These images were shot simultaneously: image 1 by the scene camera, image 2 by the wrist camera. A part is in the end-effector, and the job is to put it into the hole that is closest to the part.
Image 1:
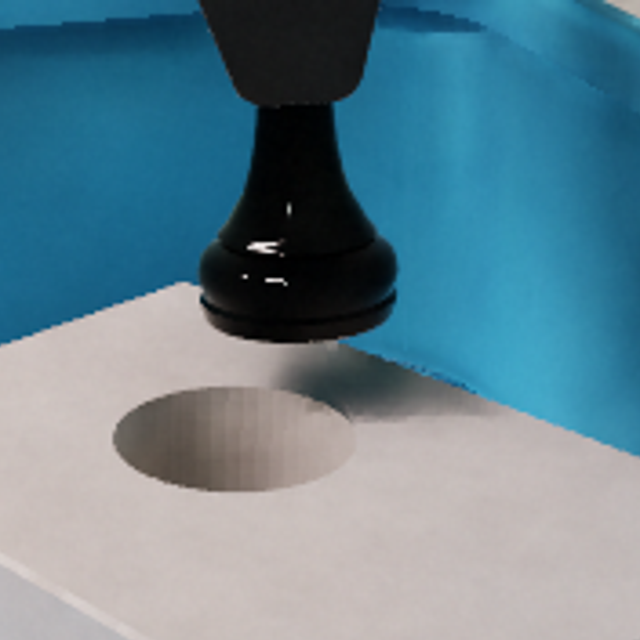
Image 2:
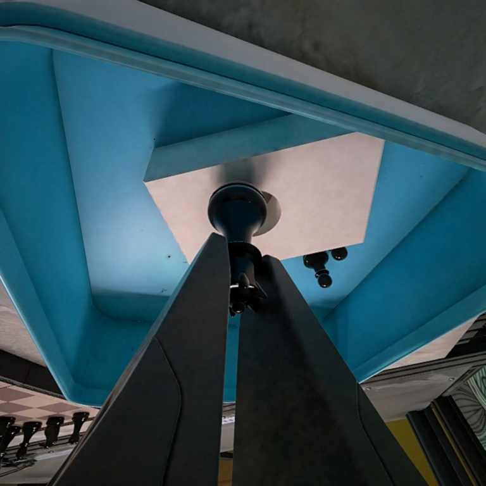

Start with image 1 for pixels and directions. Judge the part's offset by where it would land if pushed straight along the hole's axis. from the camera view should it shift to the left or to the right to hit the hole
to the left
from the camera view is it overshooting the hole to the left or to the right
to the right
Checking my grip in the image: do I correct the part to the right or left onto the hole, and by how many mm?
Left, 6 mm
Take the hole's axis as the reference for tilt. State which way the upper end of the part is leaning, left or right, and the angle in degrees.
Left, 2.6 degrees
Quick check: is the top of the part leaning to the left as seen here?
Yes.
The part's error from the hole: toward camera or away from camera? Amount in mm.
Away from camera, 12 mm.
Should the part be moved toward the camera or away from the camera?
toward the camera
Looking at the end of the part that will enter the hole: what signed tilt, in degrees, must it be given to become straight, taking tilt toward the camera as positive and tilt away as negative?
-4.2°
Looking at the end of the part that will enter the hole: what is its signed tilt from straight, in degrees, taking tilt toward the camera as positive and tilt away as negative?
4.2°
